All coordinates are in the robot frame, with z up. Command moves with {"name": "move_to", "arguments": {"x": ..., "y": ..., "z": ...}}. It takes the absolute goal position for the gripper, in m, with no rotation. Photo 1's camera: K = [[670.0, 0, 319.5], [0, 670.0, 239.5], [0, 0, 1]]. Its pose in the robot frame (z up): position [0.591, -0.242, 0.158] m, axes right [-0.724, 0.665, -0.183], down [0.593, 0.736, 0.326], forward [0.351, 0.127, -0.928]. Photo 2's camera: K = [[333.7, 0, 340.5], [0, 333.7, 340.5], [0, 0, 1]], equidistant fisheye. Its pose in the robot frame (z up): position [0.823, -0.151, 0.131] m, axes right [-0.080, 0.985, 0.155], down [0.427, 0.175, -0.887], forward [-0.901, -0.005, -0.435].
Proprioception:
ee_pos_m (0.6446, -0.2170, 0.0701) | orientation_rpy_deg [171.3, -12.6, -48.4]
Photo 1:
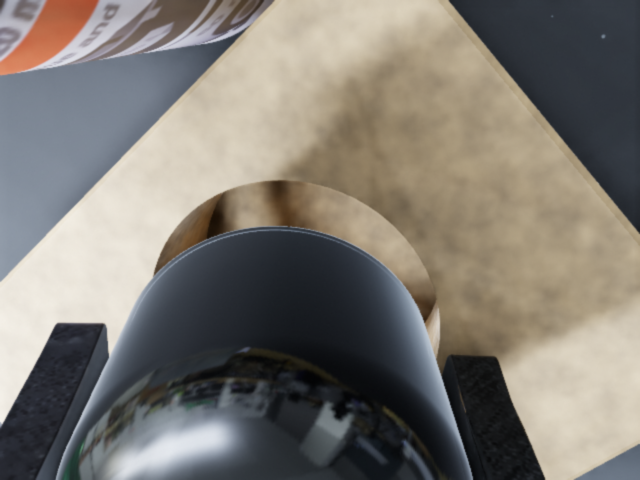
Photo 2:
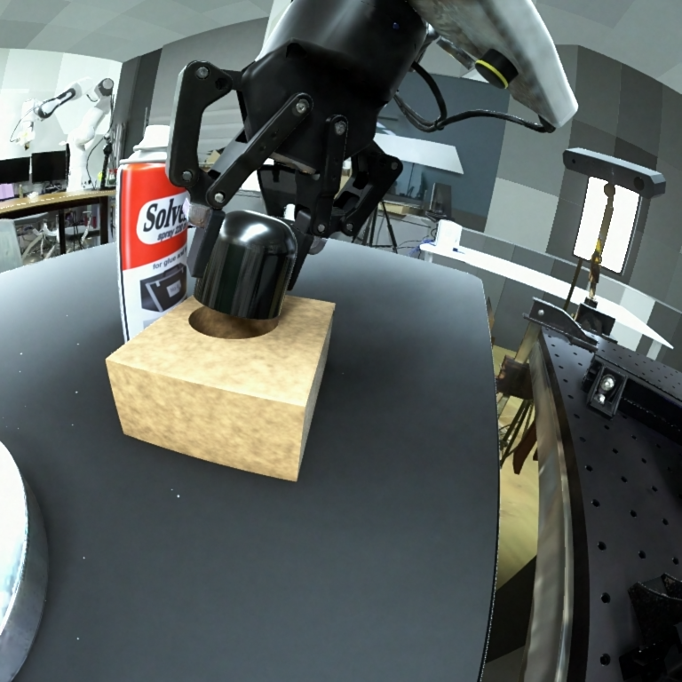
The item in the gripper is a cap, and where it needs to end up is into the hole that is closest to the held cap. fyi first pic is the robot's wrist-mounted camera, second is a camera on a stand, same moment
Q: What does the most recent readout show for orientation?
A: [171.3, -12.6, -48.4]

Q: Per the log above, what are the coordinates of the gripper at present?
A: (0.6446, -0.2170, 0.0701)

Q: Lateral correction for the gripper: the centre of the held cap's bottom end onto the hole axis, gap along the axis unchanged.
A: {"name": "move_to", "arguments": {"x": 0.6427, "y": -0.2195, "z": 0.0701}}
